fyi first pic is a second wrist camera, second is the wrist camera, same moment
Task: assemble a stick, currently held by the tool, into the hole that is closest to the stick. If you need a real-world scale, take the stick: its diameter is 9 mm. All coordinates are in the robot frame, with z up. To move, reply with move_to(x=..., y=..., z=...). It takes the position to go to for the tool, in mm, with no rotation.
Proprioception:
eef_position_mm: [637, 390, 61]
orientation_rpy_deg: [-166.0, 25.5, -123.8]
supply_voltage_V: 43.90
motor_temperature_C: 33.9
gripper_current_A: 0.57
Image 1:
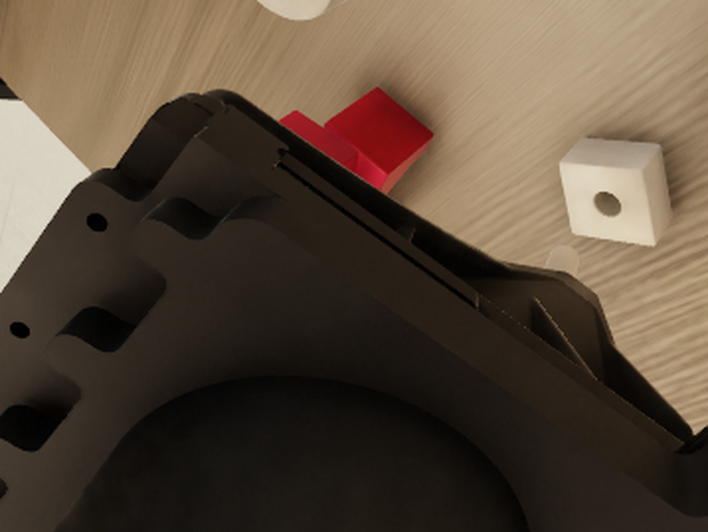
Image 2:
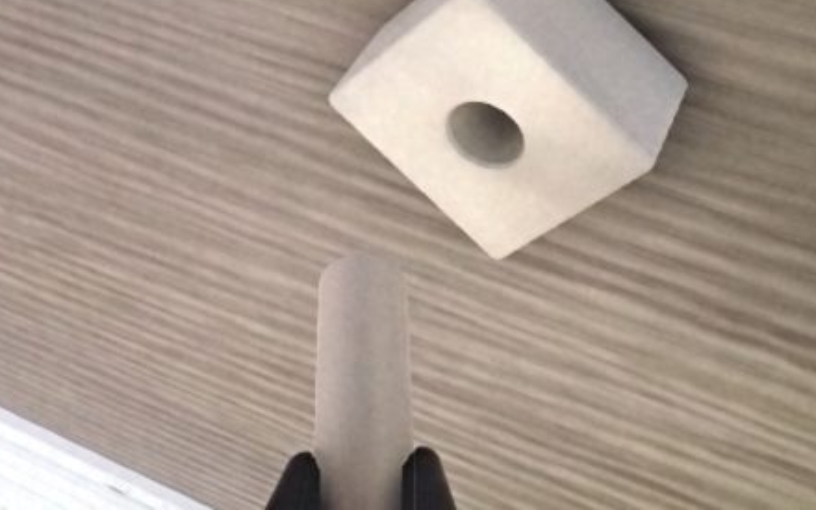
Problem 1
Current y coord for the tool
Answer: 390
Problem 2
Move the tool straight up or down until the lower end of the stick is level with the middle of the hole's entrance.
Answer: move_to(x=637, y=390, z=35)
